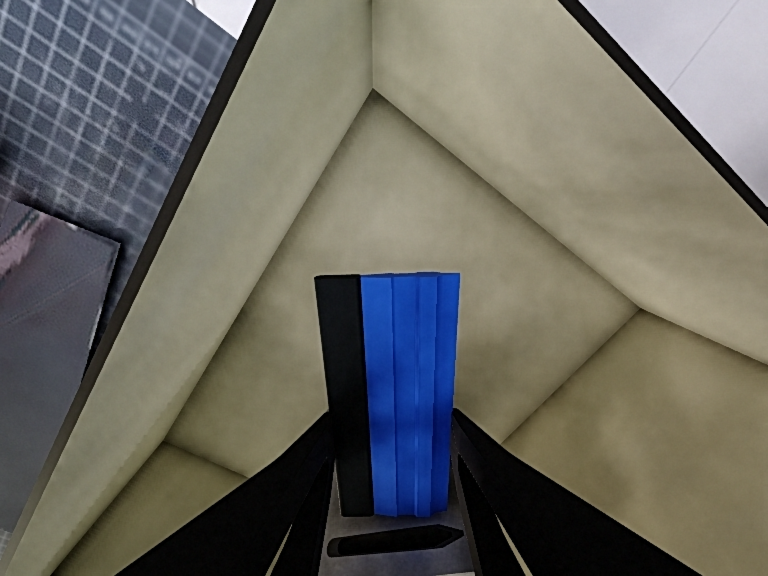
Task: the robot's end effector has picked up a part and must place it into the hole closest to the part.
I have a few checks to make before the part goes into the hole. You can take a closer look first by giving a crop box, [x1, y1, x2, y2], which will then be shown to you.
[110, 126, 560, 576]
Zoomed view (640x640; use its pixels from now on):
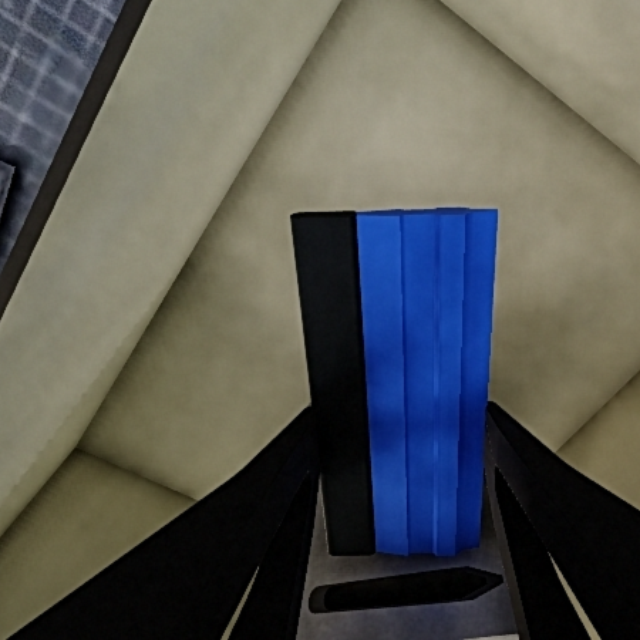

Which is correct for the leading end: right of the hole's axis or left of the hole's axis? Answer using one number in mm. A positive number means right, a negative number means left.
2

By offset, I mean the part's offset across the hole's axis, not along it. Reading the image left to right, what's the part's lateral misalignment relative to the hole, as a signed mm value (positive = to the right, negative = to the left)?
+2 mm

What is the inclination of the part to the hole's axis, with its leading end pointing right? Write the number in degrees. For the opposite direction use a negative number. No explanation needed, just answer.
-8

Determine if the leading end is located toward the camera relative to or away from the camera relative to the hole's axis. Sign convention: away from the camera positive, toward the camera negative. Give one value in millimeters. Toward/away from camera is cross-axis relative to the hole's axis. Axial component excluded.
8

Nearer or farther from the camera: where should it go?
nearer
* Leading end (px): (403, 546)
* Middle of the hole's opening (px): (404, 589)
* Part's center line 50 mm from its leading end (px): (399, 402)
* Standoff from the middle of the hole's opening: 4 mm
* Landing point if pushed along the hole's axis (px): (405, 556)
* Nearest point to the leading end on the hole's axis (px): (402, 580)
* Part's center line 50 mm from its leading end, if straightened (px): (370, 405)
